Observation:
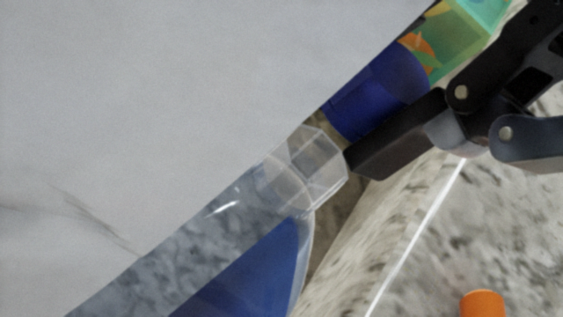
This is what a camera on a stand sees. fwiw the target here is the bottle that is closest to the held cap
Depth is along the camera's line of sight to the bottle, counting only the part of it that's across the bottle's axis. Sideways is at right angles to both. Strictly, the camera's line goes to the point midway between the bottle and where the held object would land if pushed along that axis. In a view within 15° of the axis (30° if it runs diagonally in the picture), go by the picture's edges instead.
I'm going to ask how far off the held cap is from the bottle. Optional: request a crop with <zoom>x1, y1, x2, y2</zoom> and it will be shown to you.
<zoom>210, 90, 420, 300</zoom>
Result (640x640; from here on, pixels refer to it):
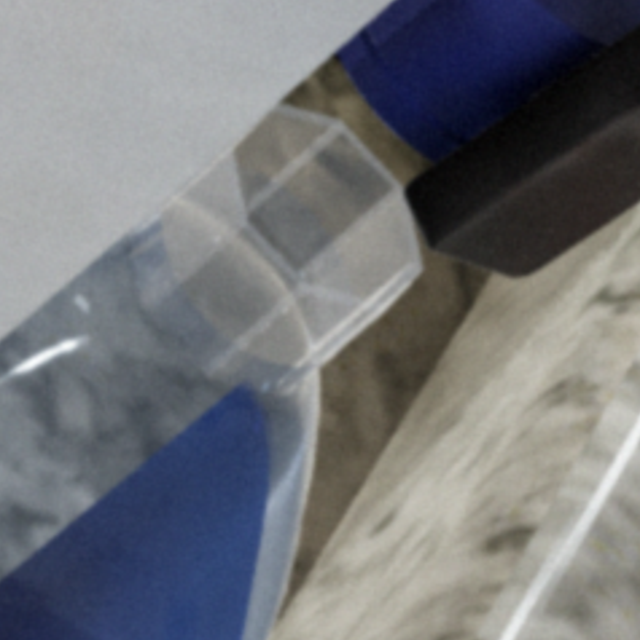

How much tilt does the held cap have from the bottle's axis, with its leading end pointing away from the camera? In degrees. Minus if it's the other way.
-2

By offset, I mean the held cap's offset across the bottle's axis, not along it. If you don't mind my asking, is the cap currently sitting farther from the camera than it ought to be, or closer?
closer

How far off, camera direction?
4 mm too close to the camera.

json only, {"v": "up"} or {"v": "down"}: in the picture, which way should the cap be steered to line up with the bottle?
{"v": "down"}

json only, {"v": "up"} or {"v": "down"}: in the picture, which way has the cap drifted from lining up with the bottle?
{"v": "up"}

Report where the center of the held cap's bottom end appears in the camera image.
(438, 60)

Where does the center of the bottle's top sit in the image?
(323, 206)

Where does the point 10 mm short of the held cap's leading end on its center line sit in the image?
(501, 6)

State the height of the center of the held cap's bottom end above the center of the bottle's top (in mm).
26 mm

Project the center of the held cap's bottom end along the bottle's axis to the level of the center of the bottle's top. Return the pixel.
(283, 197)

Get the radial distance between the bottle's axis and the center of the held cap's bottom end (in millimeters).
5 mm
